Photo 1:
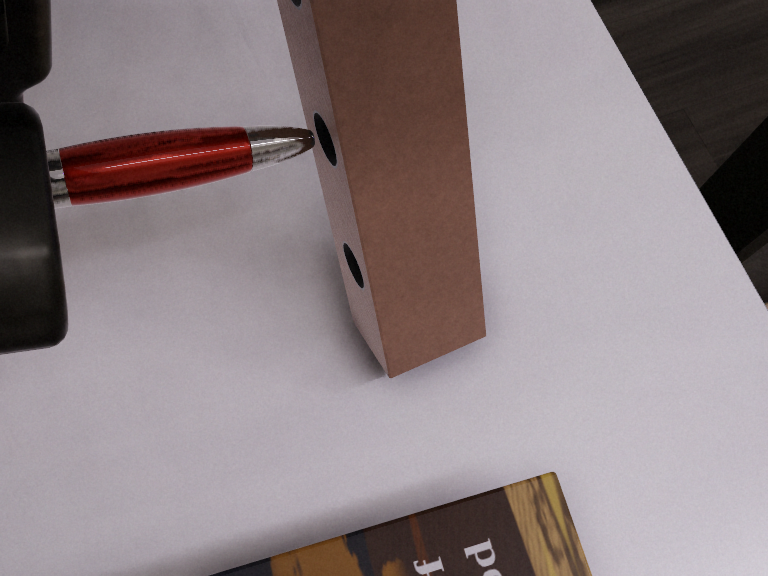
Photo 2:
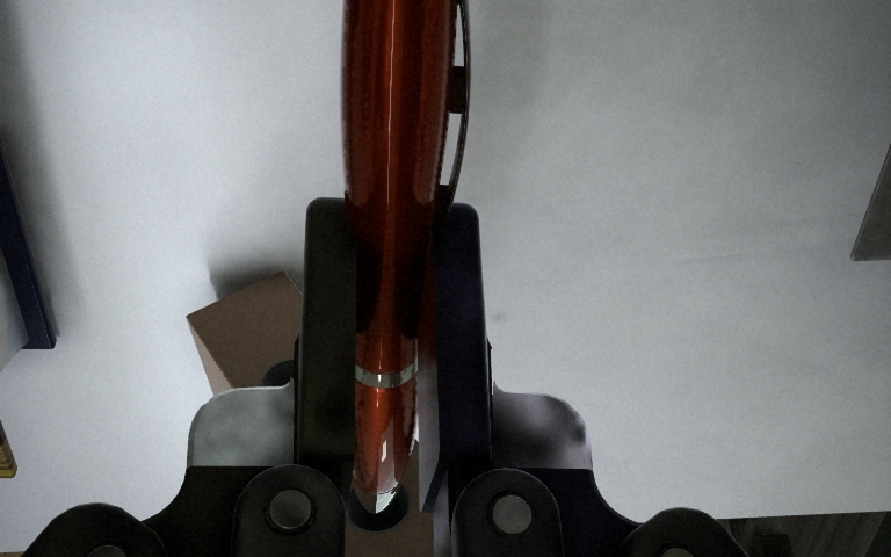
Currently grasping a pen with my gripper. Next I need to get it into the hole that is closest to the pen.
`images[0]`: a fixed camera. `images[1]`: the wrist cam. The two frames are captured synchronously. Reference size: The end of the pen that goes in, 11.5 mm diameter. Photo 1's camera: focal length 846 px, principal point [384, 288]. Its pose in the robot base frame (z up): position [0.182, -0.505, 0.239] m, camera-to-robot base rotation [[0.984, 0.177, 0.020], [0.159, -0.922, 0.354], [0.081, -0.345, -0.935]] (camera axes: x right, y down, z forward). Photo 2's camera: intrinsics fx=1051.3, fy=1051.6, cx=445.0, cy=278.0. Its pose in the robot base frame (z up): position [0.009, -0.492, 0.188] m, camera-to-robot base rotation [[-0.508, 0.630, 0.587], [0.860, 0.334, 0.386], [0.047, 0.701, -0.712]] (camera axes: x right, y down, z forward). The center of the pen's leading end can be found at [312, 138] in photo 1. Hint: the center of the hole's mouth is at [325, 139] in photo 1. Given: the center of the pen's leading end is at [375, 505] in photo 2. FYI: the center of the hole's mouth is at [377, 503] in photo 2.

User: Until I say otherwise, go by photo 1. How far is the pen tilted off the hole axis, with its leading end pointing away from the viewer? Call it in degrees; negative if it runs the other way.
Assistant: +4

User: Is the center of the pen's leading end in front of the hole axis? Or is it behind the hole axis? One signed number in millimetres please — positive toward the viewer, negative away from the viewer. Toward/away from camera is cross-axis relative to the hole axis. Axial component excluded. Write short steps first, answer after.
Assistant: Photo 1: leading end at [312, 138], hole at [325, 139]
Photo 2: leading end at [375, 505], hole at [377, 503]
Let g be the gap along the axis, d the offset away from photo 1's camera, and s the offset downward in photo 1
s ≈ -1.2 mm
In photo 1 it looks 2.5 mm out along the axis: 0.98 g + 0.22 d = 2.5
In photo 2 it looks -0.5 mm across the axis (right is positive): 0.61 d - 0.79 s = -0.5
Solving: g = 3.1 mm, d = -2.4 mm
So: +2.4

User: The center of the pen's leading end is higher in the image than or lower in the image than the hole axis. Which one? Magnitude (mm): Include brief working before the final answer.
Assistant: Leading end at [312, 138], hole at [325, 139]
Gap along the axis ≈ 3.1 mm
Pushed straight in, it lands at [325, 133]
Its miss has a component of 5.3 px toward the top of the picture
Scale that way ≈ 4.49 px/mm
Offset = 5.3 / 4.49 = 1.2 mm
So: 1.2 mm higher

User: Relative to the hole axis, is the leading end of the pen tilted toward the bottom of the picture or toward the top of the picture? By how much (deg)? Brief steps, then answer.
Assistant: Leading end at [312, 138]
50 mm back along its center line: [81, 176]
If it were straight, that would be at [95, 218]
The difference has a component of 43.7 px toward the top of the picture
At about 4.91 px/mm, that's 43.7 / 4.91 = 8.9 mm
Its tail end leans asin(8.9 / 50) = 10° that way, so its leading end points toward the bottom of the picture
So: 10° down

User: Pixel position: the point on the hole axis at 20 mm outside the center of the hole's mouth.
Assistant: [243, 169]

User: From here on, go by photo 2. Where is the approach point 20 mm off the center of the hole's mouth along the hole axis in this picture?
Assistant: [365, 442]

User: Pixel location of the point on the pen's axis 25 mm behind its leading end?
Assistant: [377, 443]

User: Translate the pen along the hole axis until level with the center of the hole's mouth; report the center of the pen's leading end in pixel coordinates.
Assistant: [377, 514]

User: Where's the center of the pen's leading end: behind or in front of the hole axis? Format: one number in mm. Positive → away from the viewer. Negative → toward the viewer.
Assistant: -2.5
